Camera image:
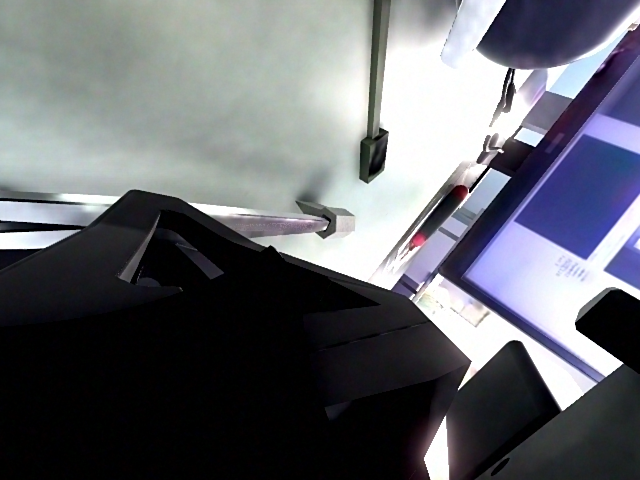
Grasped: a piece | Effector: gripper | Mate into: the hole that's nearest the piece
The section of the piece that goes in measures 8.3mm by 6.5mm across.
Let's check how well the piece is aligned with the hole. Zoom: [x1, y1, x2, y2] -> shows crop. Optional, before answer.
[240, 190, 340, 290]
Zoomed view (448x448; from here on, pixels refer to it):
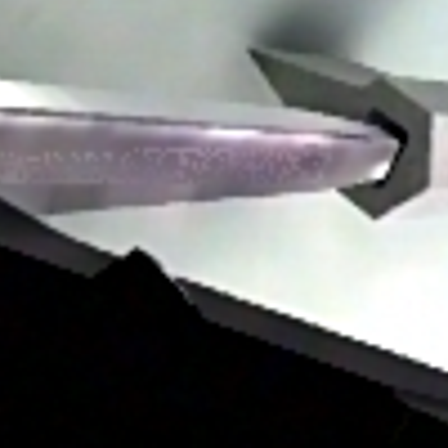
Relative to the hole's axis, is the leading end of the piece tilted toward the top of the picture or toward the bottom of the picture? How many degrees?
0 degrees
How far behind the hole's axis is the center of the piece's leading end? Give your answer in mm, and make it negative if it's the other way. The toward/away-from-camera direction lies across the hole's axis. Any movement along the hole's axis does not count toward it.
-3.6
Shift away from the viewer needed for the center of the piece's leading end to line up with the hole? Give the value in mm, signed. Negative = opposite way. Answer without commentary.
3.6
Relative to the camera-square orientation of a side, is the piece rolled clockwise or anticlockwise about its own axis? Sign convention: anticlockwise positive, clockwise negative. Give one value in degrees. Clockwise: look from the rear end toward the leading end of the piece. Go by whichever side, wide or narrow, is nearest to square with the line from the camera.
-29
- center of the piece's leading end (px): (378, 152)
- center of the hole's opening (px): (376, 148)
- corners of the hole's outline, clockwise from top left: (372, 105), (411, 134), (380, 191), (342, 162)
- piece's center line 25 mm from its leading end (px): (260, 151)
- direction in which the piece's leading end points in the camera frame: [0.56, -0.04, 0.83]
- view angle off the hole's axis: 33 degrees
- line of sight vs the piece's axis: 33 degrees
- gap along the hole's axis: 4.9 mm
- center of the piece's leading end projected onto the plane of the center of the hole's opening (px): (398, 152)
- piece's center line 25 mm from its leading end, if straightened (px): (260, 152)
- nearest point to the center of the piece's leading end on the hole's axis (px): (356, 148)
